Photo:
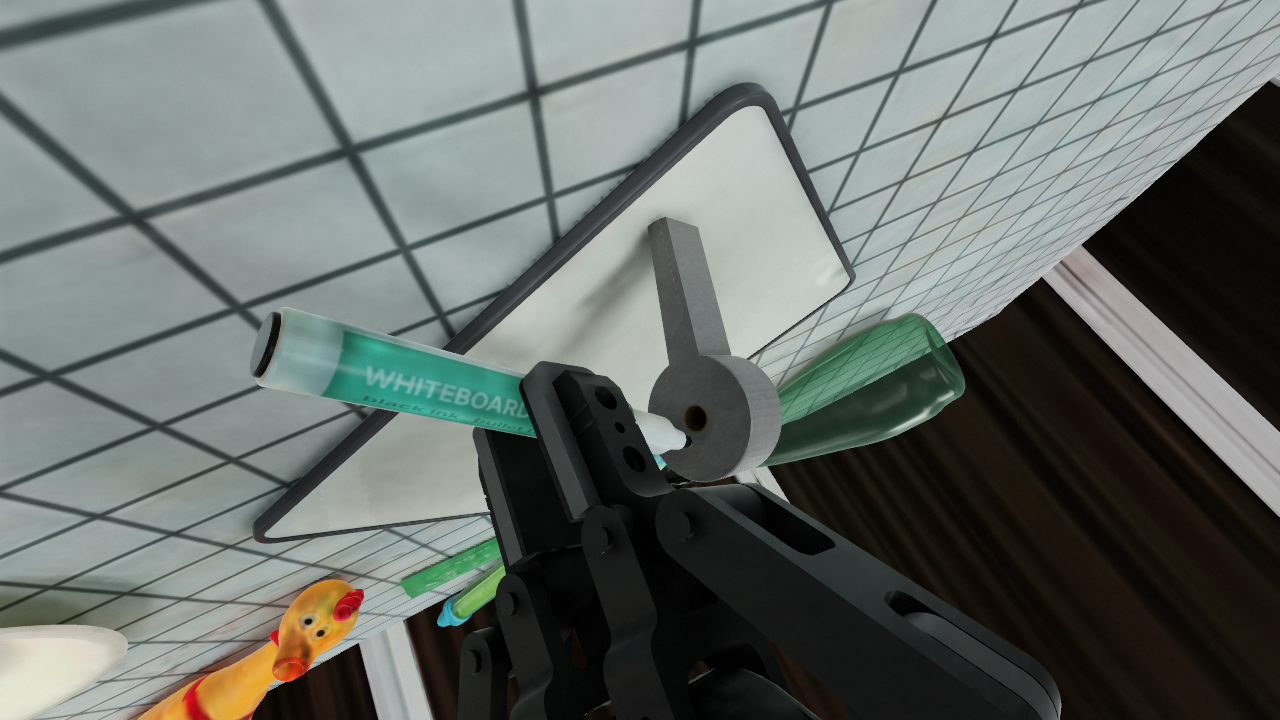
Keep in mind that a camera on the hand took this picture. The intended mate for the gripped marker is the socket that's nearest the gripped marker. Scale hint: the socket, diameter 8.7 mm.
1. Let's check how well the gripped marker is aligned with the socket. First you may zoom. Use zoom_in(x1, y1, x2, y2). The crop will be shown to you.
zoom_in(620, 370, 750, 500)
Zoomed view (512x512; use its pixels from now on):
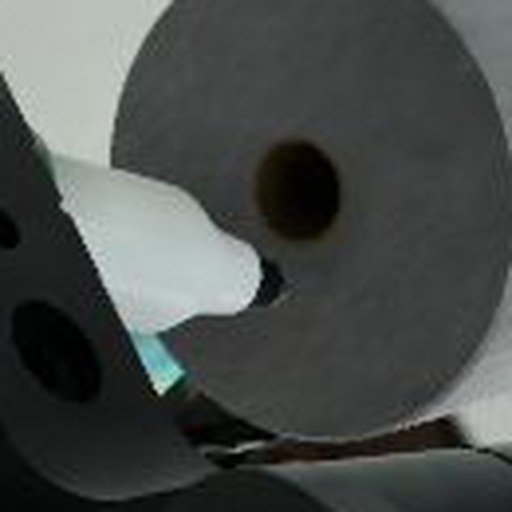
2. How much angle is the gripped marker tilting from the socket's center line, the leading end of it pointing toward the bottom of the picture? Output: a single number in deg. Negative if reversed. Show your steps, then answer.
Leading end at [284, 288]
20 mm back along its center line: [123, 251]
If it were straight, that would be at [134, 318]
The difference has a component of 68.1 px toward the top of the picture
At about 13.01 px/mm, that's 68.1 / 13.01 = 5.2 mm
Its rear end leans asin(5.2 / 20) = 15° that way, so its leading end points toward the bottom of the picture
So: 15
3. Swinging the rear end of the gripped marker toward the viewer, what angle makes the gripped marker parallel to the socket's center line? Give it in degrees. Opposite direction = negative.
1
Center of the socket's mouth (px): [297, 190]
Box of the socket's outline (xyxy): [256, 140, 339, 241]
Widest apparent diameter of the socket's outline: 102 px
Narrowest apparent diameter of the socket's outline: 82 px
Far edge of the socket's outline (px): [257, 198]
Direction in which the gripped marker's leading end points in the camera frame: [0.69, 0.25, 0.68]
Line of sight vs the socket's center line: 35 degrees
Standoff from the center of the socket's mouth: 3.4 mm
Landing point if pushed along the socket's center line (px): [307, 283]
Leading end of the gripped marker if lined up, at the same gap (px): [274, 194]
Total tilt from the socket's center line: 15 degrees
